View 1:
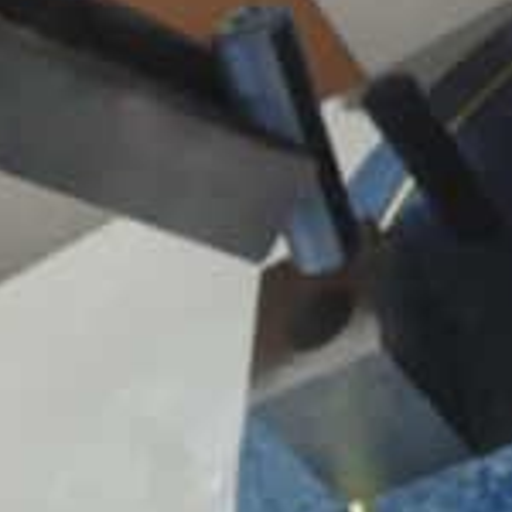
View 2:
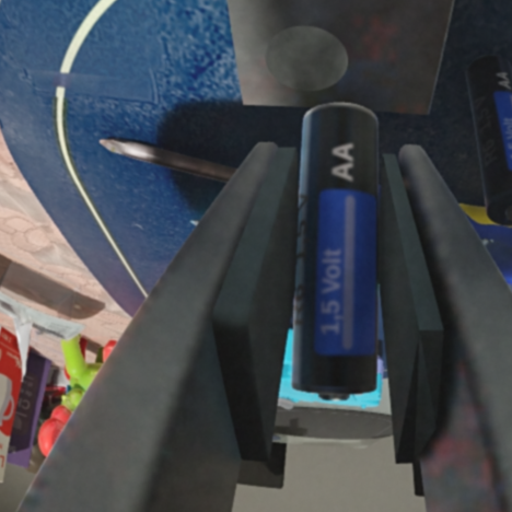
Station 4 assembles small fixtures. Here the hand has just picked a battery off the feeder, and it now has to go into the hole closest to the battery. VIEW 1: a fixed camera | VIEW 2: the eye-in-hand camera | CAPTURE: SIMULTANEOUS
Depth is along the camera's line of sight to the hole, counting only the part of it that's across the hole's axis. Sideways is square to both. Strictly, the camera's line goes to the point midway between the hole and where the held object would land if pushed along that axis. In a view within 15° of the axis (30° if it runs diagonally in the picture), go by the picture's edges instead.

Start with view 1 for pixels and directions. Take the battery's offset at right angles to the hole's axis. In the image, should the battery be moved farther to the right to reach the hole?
No

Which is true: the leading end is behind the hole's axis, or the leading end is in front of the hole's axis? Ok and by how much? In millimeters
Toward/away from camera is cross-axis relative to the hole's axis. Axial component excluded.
behind, 3 mm

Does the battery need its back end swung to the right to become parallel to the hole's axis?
no

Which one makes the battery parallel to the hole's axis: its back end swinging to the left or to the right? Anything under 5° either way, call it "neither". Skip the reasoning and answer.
left
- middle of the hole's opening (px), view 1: (319, 318)
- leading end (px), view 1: (327, 251)
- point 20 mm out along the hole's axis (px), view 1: (259, 250)
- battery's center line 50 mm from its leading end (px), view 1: (245, 11)
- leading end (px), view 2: (340, 118)
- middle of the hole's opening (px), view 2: (306, 60)
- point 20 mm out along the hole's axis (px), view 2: (293, 135)
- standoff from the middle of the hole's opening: 8 mm
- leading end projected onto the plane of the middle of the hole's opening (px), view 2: (342, 90)
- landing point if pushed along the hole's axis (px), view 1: (350, 278)

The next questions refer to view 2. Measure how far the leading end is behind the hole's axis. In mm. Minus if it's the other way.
7

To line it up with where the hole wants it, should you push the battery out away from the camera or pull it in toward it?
Pull in

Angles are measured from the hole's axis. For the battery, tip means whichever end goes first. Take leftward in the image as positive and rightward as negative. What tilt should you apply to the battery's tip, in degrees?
-4°

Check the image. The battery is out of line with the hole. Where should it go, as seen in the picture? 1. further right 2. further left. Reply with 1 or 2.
2

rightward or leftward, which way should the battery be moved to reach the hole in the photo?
leftward
